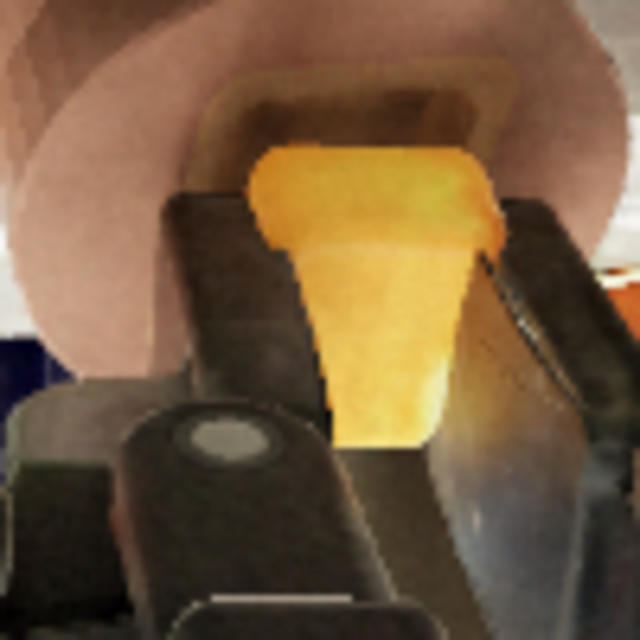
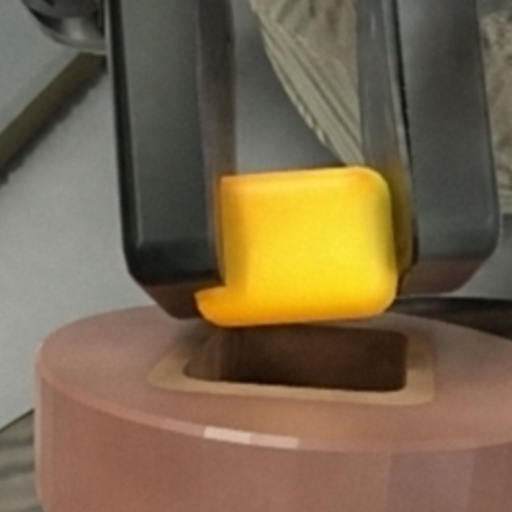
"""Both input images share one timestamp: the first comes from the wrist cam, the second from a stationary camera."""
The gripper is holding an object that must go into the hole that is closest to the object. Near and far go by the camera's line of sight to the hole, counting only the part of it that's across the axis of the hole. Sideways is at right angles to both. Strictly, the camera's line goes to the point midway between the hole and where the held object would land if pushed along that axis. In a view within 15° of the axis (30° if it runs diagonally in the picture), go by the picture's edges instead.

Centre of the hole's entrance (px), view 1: (324, 215)
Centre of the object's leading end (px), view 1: (339, 247)
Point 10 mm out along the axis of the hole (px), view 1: (361, 310)
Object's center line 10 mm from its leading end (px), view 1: (357, 336)
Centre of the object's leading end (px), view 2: (311, 312)
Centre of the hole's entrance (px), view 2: (307, 351)
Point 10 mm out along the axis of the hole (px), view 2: (315, 241)
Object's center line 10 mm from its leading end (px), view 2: (302, 199)
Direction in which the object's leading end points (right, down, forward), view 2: [0.09, 0.98, 0.17]
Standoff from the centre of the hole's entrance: 0.36 cm
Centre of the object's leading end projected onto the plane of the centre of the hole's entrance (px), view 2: (308, 351)
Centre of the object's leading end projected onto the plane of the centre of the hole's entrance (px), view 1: (326, 214)

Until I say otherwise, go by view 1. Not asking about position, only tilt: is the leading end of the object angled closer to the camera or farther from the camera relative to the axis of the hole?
Farther

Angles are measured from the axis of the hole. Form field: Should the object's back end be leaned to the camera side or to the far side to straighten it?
The back end should be leaned 8° to the far side.

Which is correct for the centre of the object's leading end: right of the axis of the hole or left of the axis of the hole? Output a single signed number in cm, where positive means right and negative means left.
0.01

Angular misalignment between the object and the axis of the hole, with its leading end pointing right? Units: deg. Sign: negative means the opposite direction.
6

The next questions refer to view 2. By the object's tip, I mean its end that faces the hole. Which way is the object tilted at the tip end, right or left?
Right

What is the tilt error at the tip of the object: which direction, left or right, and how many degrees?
Right, 9°
